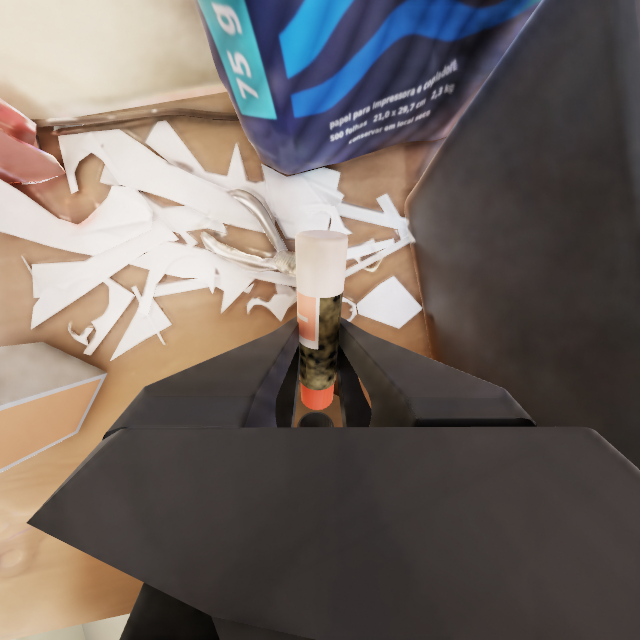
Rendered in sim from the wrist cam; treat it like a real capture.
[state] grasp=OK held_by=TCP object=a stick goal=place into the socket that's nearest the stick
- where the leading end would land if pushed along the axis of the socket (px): (316, 431)
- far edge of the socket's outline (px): (316, 412)
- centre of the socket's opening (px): (315, 427)
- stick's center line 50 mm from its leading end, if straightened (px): (319, 315)
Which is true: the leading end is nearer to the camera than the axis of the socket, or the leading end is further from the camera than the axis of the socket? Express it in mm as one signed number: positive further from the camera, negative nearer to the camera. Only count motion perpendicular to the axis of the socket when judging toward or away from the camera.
-2
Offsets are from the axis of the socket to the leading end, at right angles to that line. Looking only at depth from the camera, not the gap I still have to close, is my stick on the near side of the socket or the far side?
It's on the near side.
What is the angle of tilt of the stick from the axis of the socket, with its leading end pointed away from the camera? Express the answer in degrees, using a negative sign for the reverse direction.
0
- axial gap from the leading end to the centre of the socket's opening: 29 mm
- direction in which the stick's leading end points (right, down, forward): [-0.03, 0.86, 0.51]
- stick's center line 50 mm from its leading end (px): (319, 314)
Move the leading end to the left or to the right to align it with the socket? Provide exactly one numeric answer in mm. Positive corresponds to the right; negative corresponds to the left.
0
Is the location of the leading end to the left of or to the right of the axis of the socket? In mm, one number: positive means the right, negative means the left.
0
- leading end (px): (317, 397)
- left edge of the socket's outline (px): (298, 427)
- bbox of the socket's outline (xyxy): [298, 412, 332, 444]
